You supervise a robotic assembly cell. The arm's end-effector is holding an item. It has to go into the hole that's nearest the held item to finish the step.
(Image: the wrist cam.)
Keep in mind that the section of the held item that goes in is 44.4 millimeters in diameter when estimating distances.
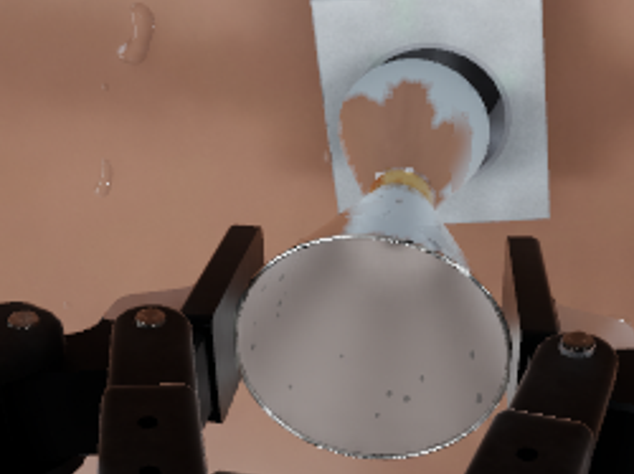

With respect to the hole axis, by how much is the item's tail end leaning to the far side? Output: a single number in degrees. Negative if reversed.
-6

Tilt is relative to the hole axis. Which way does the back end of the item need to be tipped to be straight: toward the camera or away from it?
The back end needs to be tipped away from the camera.

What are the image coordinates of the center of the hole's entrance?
(430, 118)

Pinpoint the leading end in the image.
(413, 131)

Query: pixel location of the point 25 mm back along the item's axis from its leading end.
(407, 162)

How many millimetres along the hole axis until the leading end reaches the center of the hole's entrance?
10.0 mm

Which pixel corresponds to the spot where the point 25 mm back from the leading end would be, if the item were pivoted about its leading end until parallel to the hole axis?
(405, 170)

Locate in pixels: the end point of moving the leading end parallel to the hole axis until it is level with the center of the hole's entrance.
(416, 117)

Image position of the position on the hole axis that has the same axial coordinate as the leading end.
(428, 132)
